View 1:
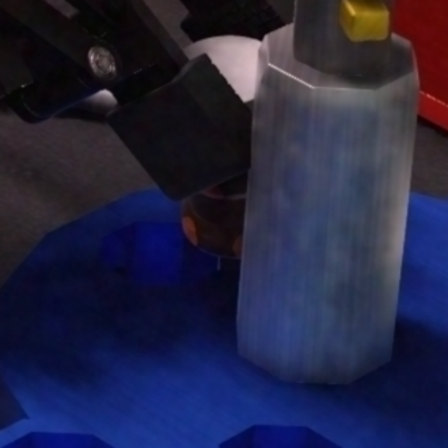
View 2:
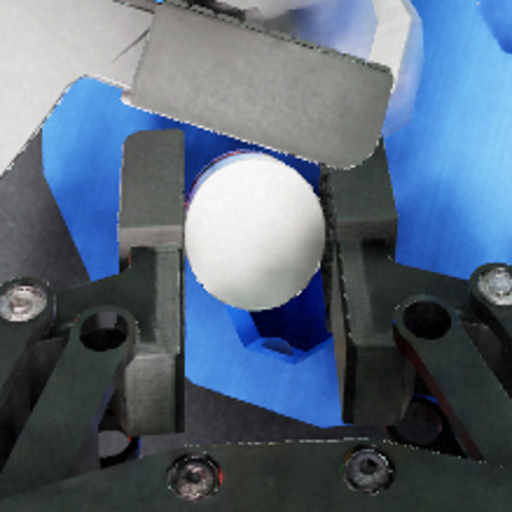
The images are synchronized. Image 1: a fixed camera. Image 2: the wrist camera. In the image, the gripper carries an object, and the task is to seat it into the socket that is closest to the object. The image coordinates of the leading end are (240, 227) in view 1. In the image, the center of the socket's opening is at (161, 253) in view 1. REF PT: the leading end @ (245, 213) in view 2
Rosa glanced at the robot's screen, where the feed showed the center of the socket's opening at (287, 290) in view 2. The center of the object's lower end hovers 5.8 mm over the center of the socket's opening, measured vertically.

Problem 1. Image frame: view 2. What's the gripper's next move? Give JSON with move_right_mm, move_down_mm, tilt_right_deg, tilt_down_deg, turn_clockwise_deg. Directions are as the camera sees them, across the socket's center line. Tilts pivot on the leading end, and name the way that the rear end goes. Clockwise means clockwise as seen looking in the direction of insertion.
{"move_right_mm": 5.6, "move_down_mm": 10.8, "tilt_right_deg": -10, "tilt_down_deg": -4, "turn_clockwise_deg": 0}
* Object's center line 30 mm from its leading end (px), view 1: (224, 75)
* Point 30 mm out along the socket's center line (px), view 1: (172, 89)
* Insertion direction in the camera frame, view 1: [-0.08, 0.83, 0.55]
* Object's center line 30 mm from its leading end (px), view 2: (254, 232)
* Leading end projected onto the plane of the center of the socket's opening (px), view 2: (250, 213)
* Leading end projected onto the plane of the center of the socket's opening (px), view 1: (237, 257)
